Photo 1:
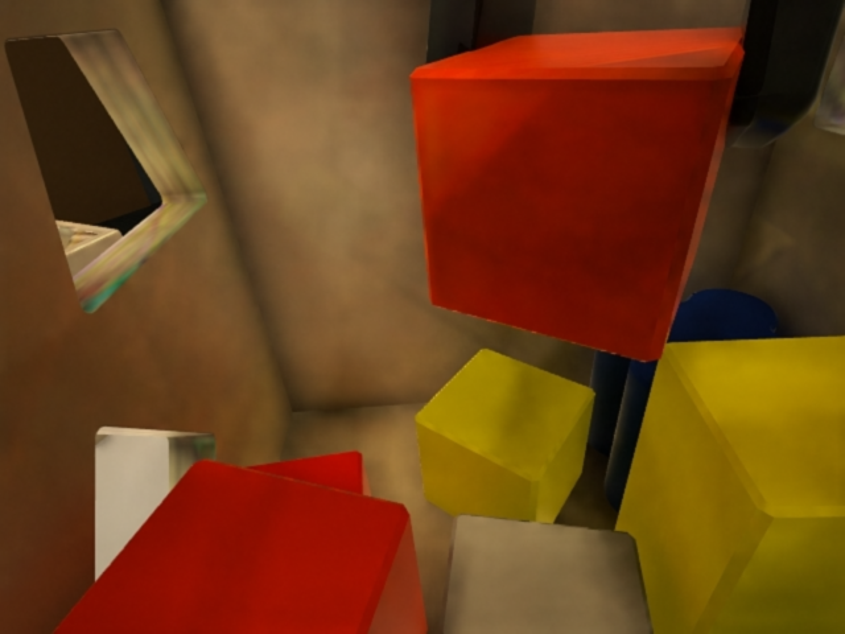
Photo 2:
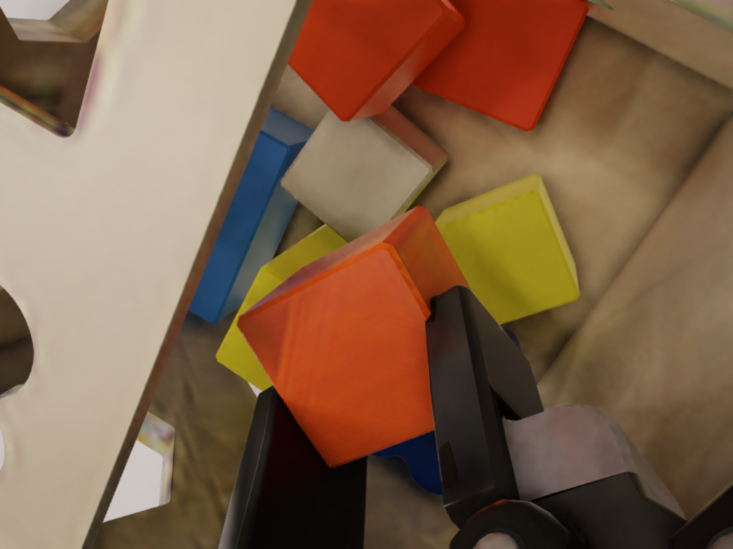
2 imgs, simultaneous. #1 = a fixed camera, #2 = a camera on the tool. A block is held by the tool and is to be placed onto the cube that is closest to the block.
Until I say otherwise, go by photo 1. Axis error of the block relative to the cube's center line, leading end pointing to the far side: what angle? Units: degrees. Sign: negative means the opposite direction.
0.1

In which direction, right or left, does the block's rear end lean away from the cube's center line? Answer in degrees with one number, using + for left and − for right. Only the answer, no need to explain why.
0.4

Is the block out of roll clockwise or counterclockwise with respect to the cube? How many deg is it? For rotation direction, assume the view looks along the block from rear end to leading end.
5.5° counterclockwise

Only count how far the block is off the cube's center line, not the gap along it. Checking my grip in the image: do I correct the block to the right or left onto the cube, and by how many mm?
Left, 9 mm

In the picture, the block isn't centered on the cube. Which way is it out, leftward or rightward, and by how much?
Rightward, 9 mm

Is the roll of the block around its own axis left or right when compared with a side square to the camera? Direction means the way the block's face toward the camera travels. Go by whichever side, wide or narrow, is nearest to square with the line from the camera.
left

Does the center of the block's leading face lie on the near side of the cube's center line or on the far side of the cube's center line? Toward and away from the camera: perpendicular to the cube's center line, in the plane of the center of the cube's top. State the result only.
near side

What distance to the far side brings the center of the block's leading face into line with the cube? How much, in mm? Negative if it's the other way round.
15

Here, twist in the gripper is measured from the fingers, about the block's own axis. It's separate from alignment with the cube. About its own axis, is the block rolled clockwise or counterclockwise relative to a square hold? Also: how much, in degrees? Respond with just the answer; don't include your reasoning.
3.6° clockwise
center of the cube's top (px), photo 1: [505, 402]
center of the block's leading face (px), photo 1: [566, 279]
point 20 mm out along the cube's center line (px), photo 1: [507, 326]
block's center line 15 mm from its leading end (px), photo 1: [577, 171]
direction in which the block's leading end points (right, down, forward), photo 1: [0.08, 0.82, 0.56]
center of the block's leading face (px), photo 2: [395, 302]
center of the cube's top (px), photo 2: [501, 265]
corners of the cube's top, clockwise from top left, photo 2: [423, 232], [537, 187], [582, 300], [468, 336]
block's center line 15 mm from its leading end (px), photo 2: [375, 332]
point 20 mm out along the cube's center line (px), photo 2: [495, 292]
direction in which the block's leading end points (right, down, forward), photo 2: [0.26, -0.29, 0.92]
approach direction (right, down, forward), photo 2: [0.27, -0.30, 0.92]
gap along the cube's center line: 40 mm
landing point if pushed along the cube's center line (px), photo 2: [431, 248]
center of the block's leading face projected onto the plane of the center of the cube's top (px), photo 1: [547, 465]
